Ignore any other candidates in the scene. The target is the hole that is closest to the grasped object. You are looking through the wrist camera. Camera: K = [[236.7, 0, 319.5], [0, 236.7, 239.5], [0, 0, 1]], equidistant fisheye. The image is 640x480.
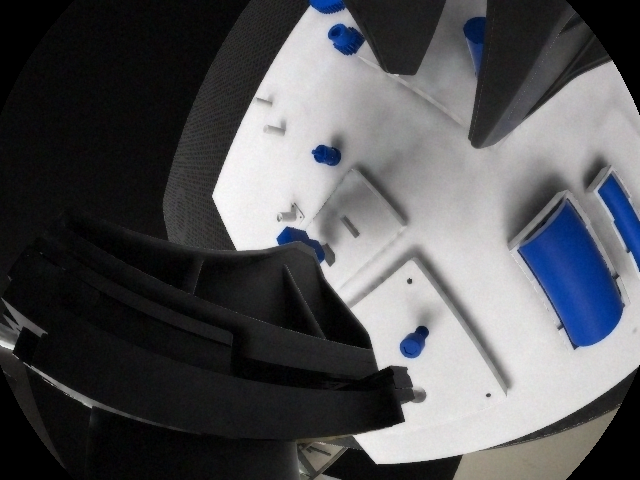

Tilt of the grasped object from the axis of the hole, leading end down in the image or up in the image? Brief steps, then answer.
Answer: Leading end at [317, 251]
10 mm back along its center line: [306, 249]
If it were straight, that would be at [307, 253]
The difference has a component of 4.0 px up in the image
At about 1.58 px/mm, that's 4.0 / 1.58 = 2.5 mm
Its rear end leans asin(2.5 / 10) = 14° that way, so its leading end points down in the image
So: Down
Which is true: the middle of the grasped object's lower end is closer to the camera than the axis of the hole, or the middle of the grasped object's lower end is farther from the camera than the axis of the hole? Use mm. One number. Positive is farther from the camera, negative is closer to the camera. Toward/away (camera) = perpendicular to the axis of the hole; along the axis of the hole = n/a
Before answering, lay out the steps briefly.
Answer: Leading end at [317, 251], hole at [326, 252]
Gap along the axis ≈ 9.1 mm
Pushed straight in, it lands at [326, 249]
Its miss has a component of 0.7 px closer to the camera
Scale that way ≈ 1.09 px/mm
Offset = 0.7 / 1.09 = 0.6 mm
So: -0.6
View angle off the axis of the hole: 41°
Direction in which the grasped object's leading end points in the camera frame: [0.67, 0.15, 0.73]
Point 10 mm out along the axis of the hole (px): [316, 254]
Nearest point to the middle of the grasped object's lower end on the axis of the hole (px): [317, 254]
